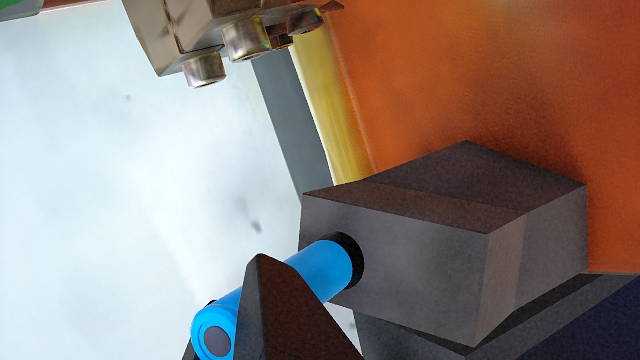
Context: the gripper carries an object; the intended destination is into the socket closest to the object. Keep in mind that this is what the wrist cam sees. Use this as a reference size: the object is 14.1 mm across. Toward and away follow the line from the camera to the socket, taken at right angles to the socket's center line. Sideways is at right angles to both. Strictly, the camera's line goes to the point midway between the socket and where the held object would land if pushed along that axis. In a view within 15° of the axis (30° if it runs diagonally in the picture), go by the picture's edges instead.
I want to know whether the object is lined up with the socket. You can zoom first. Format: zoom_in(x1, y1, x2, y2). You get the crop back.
zoom_in(270, 210, 380, 320)
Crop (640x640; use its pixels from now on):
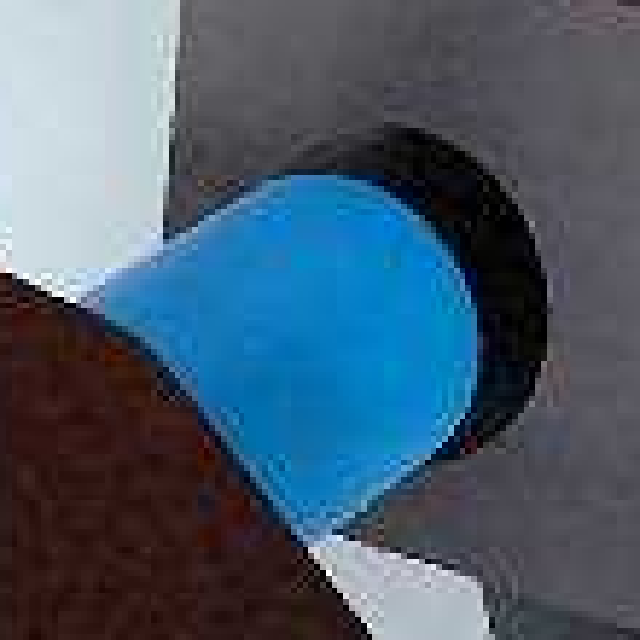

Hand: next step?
Tilt the object's rear end 6.4° toward the top of the picture and 2.4° further from the camera, pivoting on its leading end. Shift the object 0.1 cm nearer to the camera. Then slide it straight in.

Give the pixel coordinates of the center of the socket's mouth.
(396, 294)

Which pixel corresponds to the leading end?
(344, 320)

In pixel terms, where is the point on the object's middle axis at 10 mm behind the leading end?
(240, 391)

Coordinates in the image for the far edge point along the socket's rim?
(266, 348)

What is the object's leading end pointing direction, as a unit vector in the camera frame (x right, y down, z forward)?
[0.46, -0.20, 0.87]

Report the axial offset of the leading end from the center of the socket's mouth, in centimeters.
0.4 cm

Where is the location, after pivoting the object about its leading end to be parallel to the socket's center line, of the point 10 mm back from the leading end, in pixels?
(222, 370)

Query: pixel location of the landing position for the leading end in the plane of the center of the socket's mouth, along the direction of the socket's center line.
(385, 303)

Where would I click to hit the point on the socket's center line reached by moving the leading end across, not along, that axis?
(356, 311)
